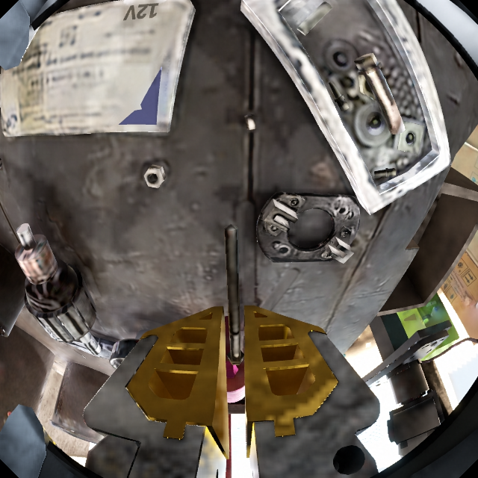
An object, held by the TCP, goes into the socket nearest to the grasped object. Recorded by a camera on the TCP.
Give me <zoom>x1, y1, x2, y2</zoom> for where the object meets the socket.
<zoom>180, 320, 280, 420</zoom>
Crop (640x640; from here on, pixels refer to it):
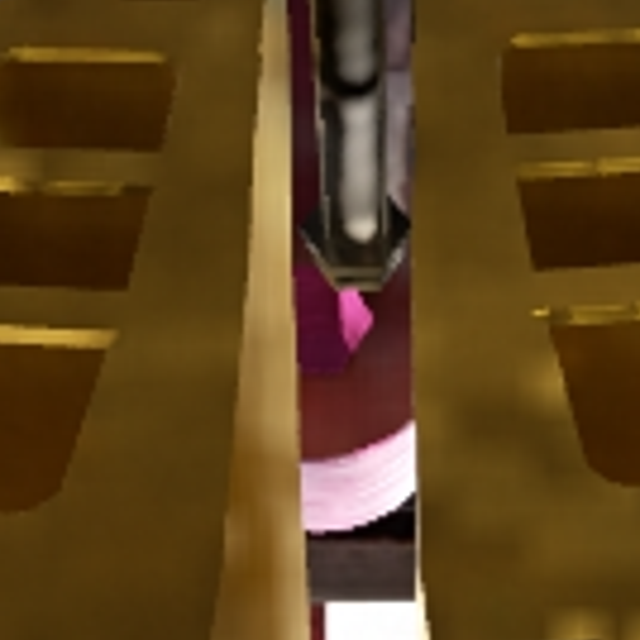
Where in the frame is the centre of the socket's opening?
x=306, y=318
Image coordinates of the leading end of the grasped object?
x=357, y=260
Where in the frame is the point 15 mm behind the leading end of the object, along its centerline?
x=352, y=139
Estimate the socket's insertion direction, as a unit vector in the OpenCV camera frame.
[-0.01, 0.79, 0.62]
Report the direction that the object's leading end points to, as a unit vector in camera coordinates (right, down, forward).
[0.02, 0.93, 0.37]
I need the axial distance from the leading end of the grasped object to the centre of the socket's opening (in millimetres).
10 mm
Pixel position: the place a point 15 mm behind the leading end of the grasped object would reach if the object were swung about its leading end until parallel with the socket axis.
x=357, y=187
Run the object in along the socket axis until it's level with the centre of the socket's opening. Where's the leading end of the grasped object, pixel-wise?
x=358, y=300
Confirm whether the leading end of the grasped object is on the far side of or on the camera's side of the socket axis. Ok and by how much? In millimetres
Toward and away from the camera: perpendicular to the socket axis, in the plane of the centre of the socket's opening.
Far side, 1 mm
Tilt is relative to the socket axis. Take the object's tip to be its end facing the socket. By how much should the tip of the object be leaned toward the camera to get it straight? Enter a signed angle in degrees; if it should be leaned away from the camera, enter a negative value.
-16°
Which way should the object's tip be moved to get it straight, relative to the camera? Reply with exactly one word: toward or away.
away
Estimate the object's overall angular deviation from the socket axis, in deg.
16°
